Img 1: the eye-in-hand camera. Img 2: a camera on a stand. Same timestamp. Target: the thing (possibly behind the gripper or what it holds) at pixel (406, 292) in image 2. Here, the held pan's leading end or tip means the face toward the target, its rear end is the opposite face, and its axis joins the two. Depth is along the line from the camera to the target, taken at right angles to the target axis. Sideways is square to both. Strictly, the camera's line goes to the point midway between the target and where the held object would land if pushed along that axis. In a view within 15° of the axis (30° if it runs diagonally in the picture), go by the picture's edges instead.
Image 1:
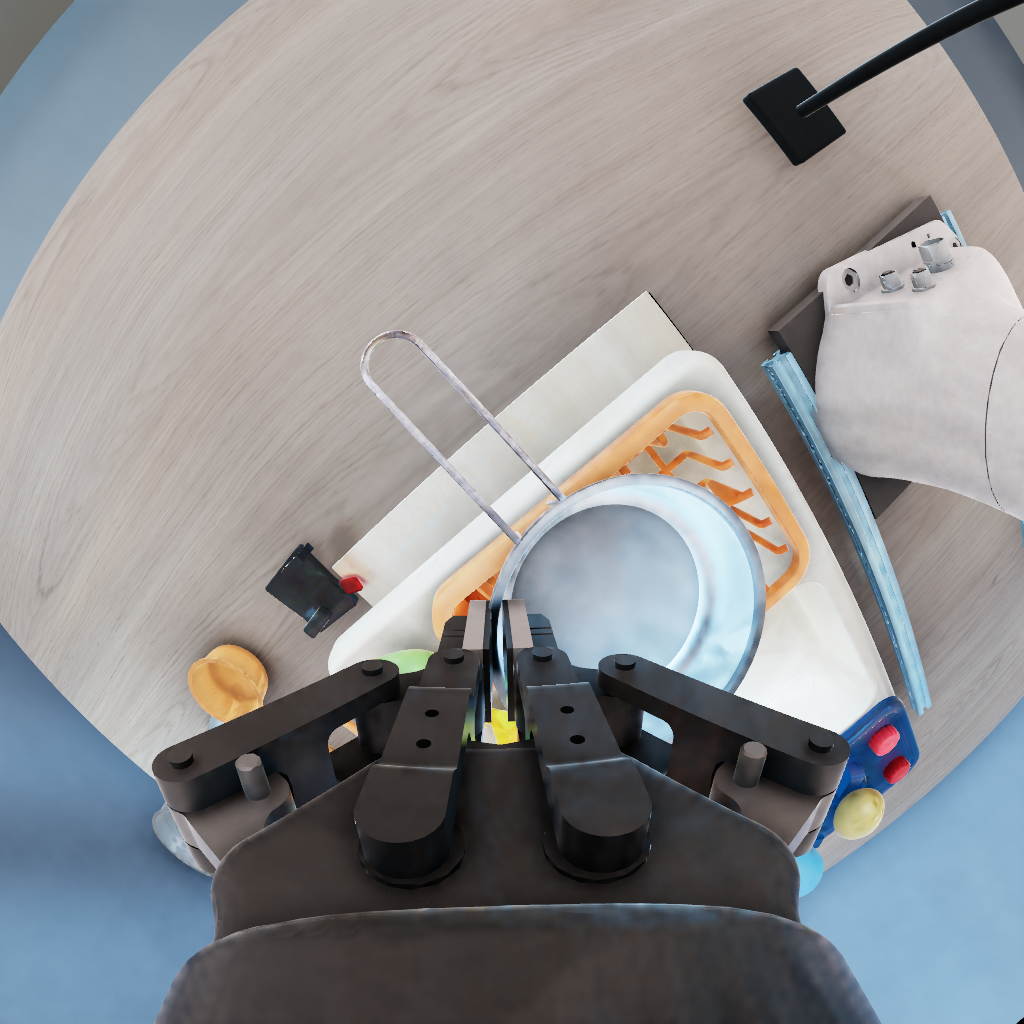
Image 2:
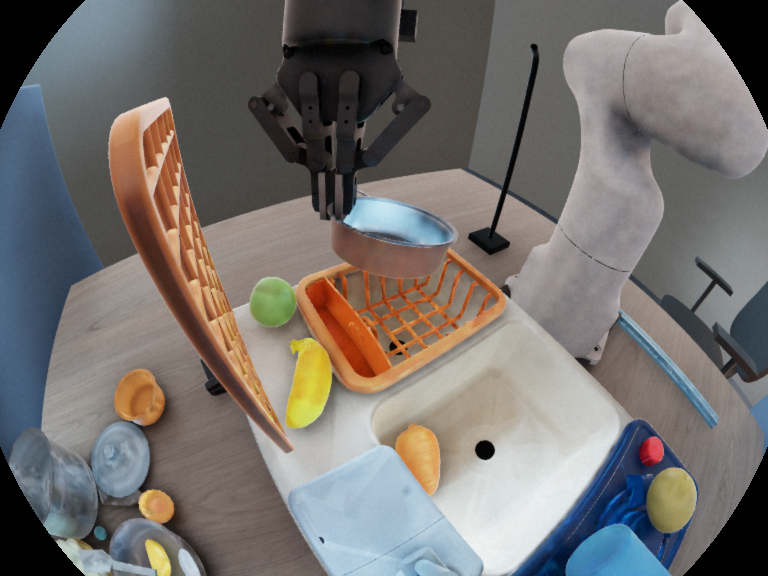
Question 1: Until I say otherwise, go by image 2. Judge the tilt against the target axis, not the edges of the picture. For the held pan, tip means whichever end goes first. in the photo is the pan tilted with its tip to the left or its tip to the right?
left
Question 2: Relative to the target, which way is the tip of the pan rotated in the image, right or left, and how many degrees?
Left, 7 degrees
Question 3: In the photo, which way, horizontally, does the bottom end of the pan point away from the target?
Left
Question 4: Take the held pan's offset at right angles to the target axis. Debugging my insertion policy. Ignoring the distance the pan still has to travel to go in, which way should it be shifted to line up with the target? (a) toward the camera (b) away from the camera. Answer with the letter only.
a
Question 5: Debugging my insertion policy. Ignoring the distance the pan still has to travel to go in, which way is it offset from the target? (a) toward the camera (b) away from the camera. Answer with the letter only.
b
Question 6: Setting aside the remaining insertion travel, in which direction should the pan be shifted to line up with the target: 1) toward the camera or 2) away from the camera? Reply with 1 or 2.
1
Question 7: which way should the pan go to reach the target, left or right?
right
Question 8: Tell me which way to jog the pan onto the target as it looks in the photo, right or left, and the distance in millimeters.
Right, 20 millimeters
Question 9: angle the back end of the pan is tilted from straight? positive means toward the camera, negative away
-12°
